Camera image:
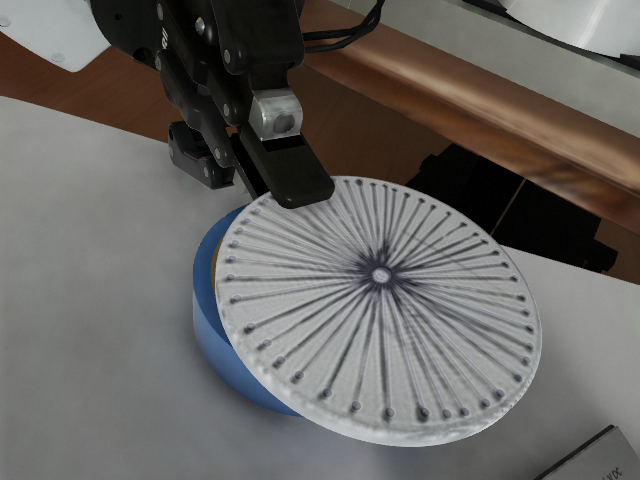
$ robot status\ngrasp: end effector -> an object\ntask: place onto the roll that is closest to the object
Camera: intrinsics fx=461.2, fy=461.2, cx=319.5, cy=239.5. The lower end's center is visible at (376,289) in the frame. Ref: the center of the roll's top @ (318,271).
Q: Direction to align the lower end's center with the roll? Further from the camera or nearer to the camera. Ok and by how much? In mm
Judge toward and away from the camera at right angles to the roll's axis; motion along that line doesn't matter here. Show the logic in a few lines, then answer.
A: Lower end at (376,289), roll at (318,271)
Gap along the axis ≈ 22.6 mm
Pushed straight on, it lands at (359,328)
Its miss has a component of 40.5 px nearer to the camera
Scale that way ≈ 2.03 px/mm
Offset = 40.5 / 2.03 = 20.0 mm
Answer: further, 20.0 mm
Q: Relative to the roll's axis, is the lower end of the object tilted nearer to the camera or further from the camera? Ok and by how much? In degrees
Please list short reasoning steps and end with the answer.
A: Lower end at (376,289)
10 mm back along its center line: (385,268)
If it were straight, that would be at (385,268)
The difference has a component of 0.2 px further from the camera
At about 2.25 px/mm, that's 0.2 / 2.25 = 0.1 mm
Its back end leans asin(0.1 / 10) = 1° that way, so its lower end points nearer to the camera
Answer: nearer, 1°
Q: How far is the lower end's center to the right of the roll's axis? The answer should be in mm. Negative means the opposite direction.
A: 21.5
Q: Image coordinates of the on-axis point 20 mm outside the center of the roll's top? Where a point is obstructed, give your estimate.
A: (328,235)
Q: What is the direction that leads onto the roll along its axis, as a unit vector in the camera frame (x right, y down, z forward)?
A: [-0.18, 0.70, 0.69]
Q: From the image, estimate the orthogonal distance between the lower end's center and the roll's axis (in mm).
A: 29.3 mm
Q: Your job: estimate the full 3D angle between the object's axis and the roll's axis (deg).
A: 1°
